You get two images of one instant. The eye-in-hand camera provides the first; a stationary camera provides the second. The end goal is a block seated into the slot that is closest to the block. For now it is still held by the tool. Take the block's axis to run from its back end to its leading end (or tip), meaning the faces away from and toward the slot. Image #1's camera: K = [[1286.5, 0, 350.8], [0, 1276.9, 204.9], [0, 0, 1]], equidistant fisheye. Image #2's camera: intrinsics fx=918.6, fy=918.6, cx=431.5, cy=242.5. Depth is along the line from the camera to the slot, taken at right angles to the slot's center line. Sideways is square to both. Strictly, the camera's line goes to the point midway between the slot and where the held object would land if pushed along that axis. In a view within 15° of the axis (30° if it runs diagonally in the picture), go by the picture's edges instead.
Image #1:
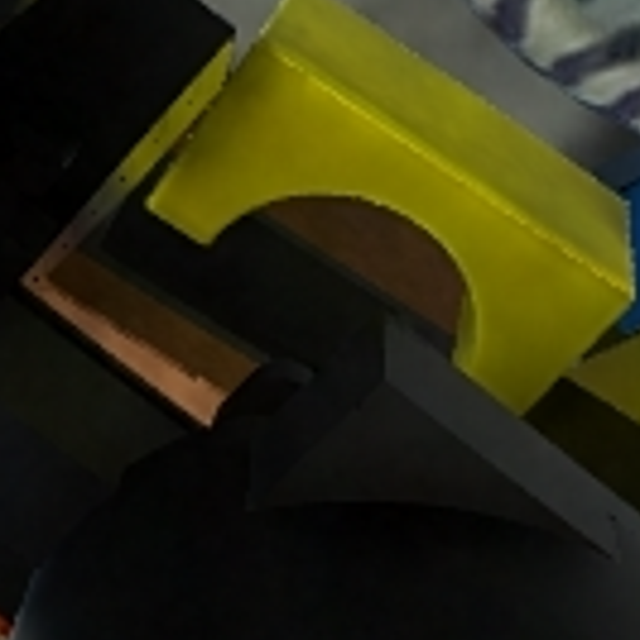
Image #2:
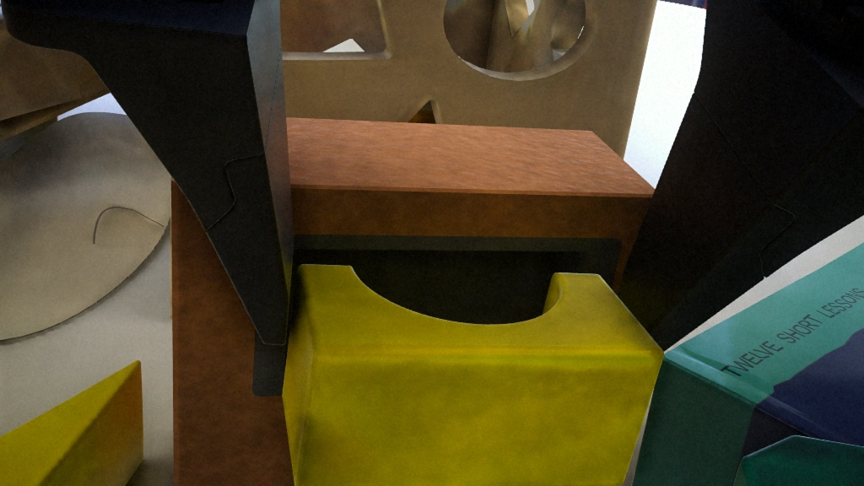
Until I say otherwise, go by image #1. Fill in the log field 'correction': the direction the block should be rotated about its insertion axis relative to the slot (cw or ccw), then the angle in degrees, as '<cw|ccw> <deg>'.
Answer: ccw 3

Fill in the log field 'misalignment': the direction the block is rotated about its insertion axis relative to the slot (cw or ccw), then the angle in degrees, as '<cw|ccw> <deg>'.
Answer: cw 3

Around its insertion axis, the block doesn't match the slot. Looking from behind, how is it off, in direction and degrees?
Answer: Clockwise by 3°

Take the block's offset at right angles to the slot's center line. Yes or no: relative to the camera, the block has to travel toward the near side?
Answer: No

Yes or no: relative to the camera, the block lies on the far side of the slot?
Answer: No

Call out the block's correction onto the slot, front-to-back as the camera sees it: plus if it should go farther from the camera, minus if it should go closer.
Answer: +1.8 mm

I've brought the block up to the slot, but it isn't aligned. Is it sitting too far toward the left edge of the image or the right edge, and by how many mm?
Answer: The right edge, 2.1 mm

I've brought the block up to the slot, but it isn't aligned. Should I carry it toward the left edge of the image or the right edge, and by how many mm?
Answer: The left edge, 2.1 mm
